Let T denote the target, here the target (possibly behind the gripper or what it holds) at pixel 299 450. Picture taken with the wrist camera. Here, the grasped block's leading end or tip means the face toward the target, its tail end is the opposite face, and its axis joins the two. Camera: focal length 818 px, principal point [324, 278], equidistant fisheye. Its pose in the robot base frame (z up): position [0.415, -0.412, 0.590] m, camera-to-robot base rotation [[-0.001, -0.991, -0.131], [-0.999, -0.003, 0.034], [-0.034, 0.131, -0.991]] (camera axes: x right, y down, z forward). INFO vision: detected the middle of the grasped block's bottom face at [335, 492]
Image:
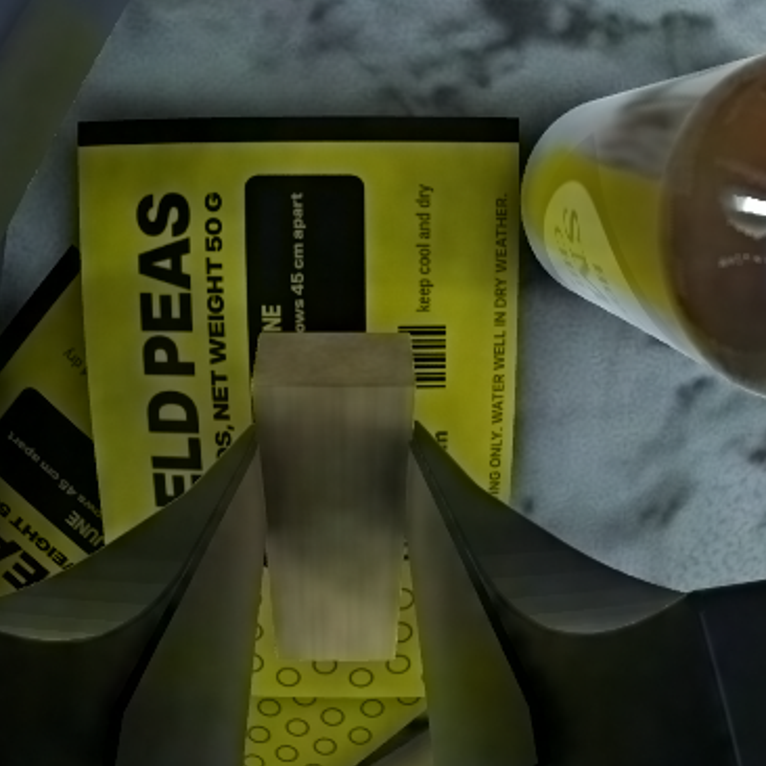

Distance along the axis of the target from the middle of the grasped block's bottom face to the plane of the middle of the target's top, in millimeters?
39.1 mm
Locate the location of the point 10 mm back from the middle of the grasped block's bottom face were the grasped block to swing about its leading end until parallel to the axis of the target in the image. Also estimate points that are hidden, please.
[334, 512]
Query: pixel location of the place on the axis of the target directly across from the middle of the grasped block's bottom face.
[287, 516]
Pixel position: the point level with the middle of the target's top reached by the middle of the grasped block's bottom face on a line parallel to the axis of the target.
[339, 429]
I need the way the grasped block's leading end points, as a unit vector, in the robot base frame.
[0.38, 0.01, -0.92]
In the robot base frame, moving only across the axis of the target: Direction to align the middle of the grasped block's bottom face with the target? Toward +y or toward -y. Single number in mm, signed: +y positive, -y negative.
9.5
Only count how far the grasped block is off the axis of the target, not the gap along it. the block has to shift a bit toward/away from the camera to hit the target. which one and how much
away, 6.5 mm
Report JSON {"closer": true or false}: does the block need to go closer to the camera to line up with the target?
{"closer": false}
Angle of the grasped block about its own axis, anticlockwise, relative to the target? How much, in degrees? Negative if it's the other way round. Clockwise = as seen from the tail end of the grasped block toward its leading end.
-1
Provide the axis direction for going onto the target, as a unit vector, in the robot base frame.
[0.00, 0.00, -1.00]
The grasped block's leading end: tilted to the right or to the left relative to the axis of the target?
left
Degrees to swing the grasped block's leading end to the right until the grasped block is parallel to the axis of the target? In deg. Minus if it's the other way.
3
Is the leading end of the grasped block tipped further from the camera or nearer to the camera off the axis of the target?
nearer
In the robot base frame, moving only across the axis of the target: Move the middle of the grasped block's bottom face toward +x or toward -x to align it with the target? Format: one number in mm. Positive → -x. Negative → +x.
5.5
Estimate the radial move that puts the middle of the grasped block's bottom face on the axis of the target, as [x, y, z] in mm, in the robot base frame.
[-5.5, 9.5, 0.0]
